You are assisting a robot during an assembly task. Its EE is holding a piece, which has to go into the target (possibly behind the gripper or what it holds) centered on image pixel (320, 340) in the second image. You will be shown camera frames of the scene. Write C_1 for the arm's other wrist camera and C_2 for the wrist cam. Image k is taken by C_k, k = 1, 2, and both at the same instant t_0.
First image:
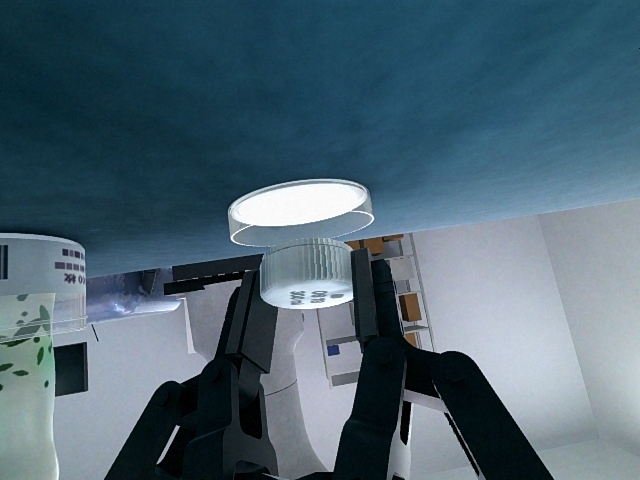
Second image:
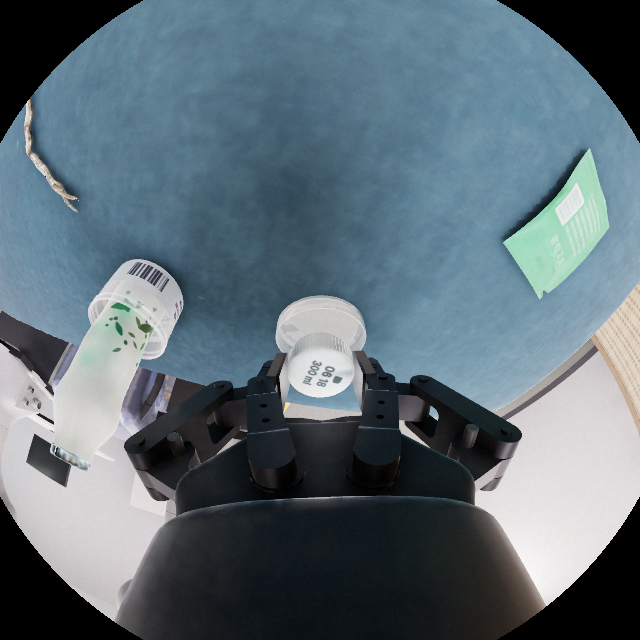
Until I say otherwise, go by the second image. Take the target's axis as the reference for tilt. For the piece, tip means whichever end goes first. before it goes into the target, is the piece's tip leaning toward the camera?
no

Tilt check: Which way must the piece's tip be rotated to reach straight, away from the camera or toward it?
The tip must be rotated 17° toward the camera.

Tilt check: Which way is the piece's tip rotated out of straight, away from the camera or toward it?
The tip is rotated 17° away from the camera.

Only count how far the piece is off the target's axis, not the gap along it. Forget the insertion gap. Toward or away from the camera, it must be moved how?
Toward the camera

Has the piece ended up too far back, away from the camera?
Yes
